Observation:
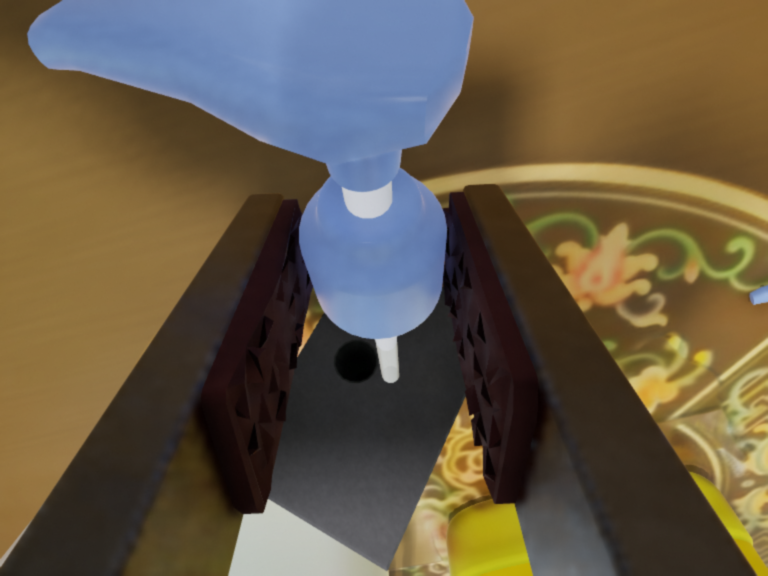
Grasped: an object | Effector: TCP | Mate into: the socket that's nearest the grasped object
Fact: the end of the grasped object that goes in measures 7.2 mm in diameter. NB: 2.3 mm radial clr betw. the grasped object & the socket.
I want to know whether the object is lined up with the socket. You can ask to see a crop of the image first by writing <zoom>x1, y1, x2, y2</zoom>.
<zoom>330, 250, 520, 440</zoom>
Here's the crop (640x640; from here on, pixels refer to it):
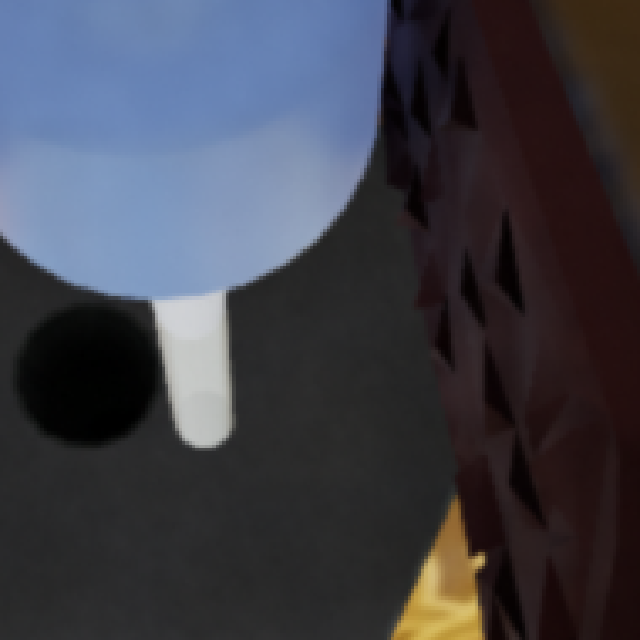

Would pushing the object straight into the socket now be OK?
No. Shift the object 0.99 cm left and 0.48 cm up in the image. Then push it straight in.
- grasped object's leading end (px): (204, 419)
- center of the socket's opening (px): (87, 373)
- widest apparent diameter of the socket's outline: 141 px
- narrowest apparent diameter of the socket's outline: 133 px
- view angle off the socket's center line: 16°
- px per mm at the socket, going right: 11.8
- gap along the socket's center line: 0.37 cm
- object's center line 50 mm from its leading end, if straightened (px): (175, 191)
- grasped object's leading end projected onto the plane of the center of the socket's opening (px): (205, 429)
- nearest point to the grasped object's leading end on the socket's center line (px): (83, 362)
